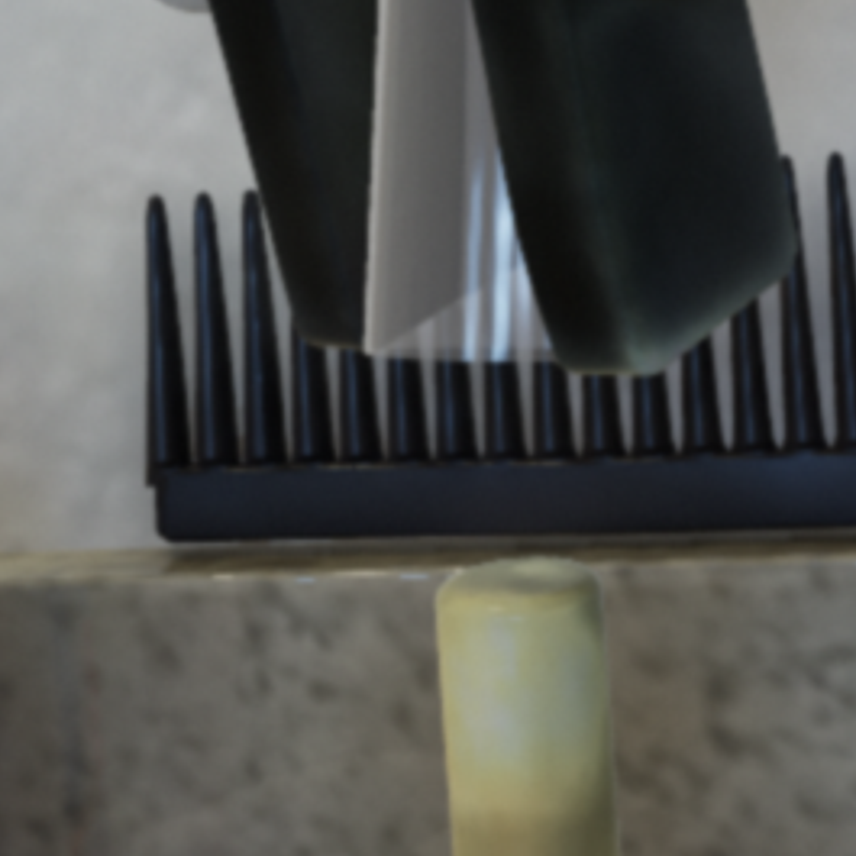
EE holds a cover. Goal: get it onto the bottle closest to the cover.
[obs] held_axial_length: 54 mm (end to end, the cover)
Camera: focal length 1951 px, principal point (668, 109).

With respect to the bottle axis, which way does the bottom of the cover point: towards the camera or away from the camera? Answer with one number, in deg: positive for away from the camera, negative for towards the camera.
-8.4

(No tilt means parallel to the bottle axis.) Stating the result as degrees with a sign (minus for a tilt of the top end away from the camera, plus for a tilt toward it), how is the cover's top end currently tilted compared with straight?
-8.4°
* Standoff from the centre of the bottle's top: 15.9 mm
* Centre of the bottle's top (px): (518, 578)
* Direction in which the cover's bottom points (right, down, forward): [-0.01, 1.00, -0.08]
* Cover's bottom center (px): (511, 354)
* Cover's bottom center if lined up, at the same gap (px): (502, 361)

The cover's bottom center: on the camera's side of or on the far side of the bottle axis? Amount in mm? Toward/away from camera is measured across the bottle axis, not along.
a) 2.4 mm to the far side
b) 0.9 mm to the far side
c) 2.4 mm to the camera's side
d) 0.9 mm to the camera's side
a

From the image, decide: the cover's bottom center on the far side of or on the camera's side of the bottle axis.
Far side
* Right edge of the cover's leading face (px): (657, 355)

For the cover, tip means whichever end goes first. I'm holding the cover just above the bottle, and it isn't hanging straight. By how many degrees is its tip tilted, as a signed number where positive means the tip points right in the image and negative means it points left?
-5.0°

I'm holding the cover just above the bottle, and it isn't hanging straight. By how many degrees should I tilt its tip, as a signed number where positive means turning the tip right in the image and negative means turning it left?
5.0°
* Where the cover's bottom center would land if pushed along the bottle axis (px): (526, 567)
